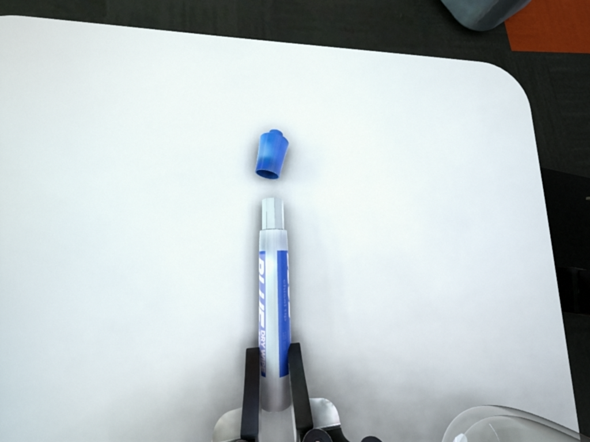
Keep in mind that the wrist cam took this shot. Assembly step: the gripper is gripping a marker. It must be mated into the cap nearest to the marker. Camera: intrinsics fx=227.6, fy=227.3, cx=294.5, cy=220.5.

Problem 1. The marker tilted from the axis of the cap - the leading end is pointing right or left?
left
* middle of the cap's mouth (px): (267, 174)
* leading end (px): (272, 200)
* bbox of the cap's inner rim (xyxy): [256, 169, 278, 178]
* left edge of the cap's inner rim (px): (256, 171)
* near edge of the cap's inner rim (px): (267, 170)
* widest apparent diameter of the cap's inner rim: 23 px
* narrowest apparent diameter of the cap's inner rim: 8 px
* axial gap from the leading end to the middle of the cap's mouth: 16.3 mm
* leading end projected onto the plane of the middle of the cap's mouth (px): (278, 175)
